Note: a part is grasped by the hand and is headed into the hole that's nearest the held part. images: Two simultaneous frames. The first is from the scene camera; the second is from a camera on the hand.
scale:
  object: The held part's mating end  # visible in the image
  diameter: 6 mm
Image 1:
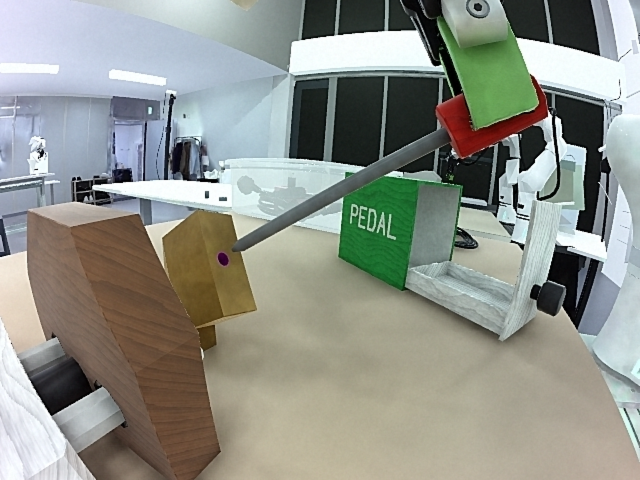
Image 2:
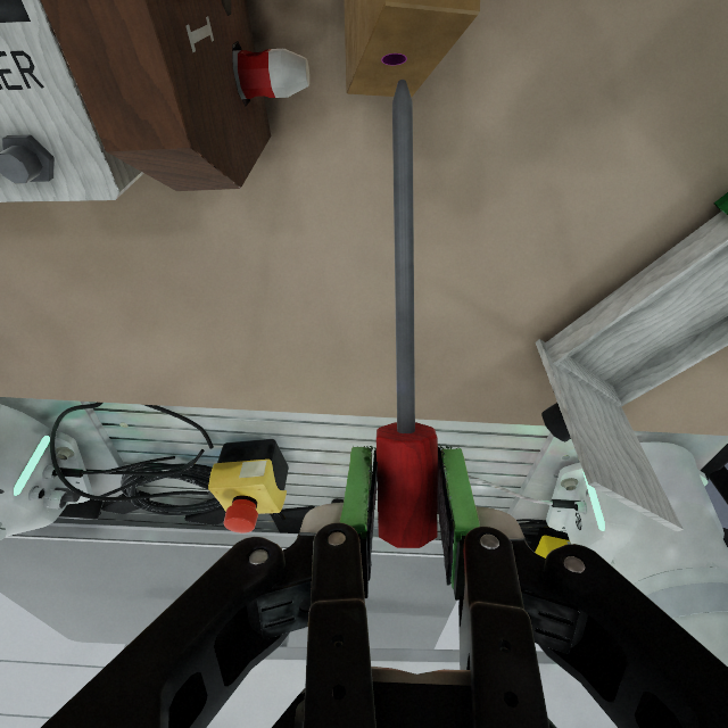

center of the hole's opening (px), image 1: (223, 259)
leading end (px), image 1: (232, 250)
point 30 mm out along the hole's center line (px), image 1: (267, 235)
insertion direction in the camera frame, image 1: [-0.82, 0.38, 0.43]
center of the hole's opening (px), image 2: (394, 59)
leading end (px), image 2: (402, 80)
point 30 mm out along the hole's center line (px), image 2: (394, 169)
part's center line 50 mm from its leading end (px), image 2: (404, 257)
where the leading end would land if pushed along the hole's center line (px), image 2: (402, 56)
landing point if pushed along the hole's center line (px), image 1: (224, 254)
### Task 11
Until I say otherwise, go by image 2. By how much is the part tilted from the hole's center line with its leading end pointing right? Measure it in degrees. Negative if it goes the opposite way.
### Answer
-0.6
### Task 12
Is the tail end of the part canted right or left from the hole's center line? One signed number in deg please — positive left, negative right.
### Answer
-0.6
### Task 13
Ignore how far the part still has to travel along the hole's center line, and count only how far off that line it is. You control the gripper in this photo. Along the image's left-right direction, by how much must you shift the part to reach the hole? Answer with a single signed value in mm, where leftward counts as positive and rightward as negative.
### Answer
+2.3 mm
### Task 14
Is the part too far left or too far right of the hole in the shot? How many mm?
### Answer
Right, 2.3 mm
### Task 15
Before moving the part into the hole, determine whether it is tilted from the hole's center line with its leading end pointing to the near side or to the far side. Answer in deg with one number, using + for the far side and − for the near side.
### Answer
0.9
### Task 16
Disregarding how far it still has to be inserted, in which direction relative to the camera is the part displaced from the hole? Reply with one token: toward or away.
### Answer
toward
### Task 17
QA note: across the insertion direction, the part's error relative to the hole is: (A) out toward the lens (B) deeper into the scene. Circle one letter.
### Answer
A
